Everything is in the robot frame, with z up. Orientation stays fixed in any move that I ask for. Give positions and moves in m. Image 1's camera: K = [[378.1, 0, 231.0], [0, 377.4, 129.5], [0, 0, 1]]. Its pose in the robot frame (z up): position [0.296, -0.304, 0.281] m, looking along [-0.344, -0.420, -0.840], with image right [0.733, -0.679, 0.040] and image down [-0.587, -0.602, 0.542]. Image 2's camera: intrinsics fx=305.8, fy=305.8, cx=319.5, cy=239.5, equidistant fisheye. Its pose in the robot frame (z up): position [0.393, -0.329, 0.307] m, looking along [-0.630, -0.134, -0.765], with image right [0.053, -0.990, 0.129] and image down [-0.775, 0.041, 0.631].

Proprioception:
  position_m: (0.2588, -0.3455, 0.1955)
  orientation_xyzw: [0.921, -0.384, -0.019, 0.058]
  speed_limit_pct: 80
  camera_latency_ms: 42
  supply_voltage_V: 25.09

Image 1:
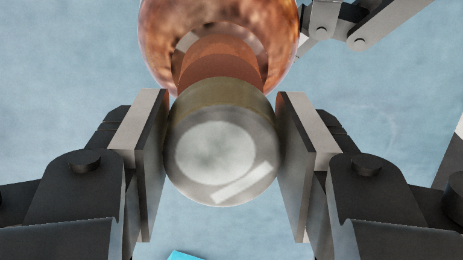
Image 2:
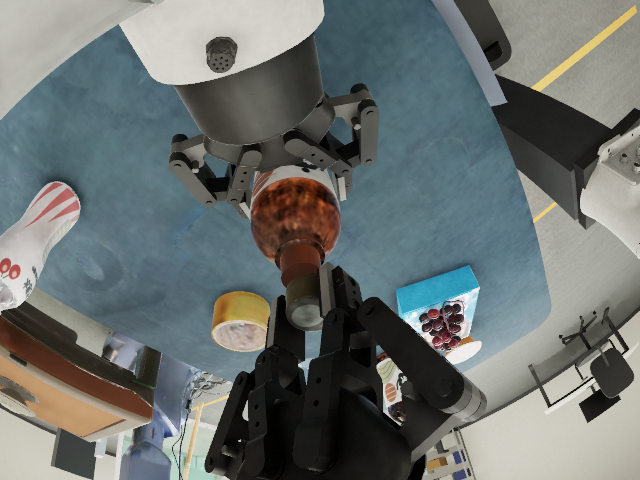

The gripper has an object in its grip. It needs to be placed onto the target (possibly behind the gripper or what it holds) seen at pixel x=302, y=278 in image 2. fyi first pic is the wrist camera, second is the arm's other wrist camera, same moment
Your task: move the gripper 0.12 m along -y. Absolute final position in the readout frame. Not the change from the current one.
(0.2588, -0.4655, 0.1955)
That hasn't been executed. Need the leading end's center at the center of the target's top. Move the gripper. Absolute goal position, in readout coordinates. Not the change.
(0.2633, -0.3405, 0.1873)
